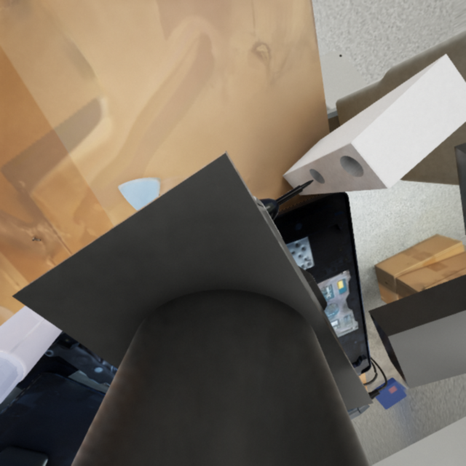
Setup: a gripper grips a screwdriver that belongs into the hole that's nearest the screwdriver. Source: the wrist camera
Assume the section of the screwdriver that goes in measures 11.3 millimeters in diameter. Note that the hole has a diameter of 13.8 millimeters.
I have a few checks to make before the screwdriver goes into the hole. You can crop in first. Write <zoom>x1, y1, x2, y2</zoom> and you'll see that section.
<zoom>240, 150, 340, 250</zoom>
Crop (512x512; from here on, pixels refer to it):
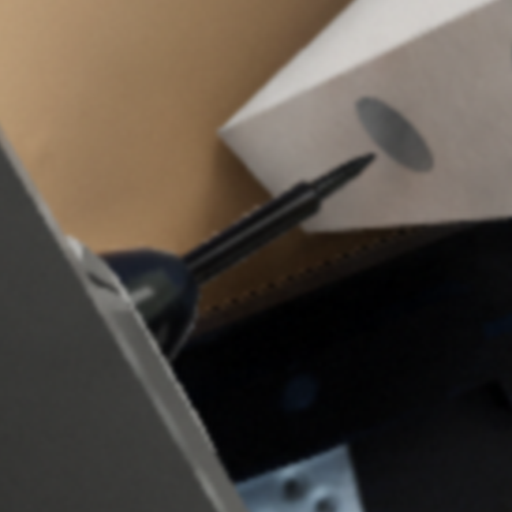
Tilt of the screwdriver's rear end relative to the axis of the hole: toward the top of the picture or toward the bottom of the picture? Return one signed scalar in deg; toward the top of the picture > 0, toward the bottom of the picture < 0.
11
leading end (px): (374, 154)
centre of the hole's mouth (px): (393, 135)
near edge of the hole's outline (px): (408, 121)
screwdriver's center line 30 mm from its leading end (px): (181, 277)
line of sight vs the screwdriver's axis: 70°
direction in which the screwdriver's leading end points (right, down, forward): [0.84, -0.53, -0.10]
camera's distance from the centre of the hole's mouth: 15.7 cm
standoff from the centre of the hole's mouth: 4.4 mm
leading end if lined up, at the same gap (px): (369, 158)
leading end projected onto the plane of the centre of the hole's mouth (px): (399, 131)
